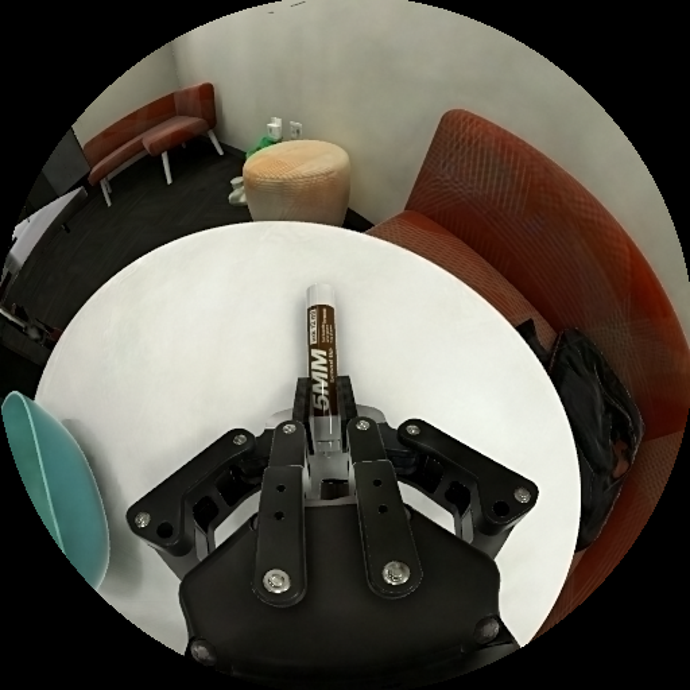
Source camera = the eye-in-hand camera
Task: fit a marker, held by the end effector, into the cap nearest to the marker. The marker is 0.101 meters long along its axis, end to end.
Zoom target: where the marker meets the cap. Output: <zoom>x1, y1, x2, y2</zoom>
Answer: <zoom>220, 350, 380, 510</zoom>
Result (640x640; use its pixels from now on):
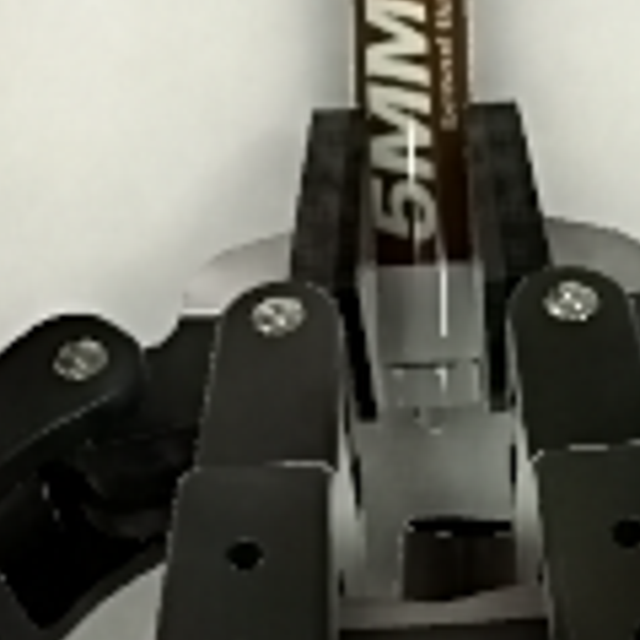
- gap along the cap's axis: 13 mm
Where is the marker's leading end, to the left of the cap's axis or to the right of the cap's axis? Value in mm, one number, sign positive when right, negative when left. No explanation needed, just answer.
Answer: -4
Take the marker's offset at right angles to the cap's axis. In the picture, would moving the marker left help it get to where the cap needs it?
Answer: No
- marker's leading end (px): (433, 431)
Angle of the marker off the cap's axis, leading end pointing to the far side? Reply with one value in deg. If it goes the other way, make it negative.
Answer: +3
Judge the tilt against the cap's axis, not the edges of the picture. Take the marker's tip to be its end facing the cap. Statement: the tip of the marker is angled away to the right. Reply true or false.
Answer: true
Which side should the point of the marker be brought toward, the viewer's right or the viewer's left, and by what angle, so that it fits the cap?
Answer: The viewer's left, 6°
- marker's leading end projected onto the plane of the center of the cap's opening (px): (429, 521)
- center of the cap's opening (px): (462, 526)
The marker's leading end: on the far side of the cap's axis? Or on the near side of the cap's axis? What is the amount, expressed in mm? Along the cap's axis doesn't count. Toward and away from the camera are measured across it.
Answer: Unclear from this view: somewhere between 7 mm to the near side and 11 mm to the far side. A closer look or another angle would help.
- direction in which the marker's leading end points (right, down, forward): [0.07, 0.94, -0.33]
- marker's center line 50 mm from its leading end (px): (411, 72)
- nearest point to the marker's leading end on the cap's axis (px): (465, 433)
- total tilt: 7°
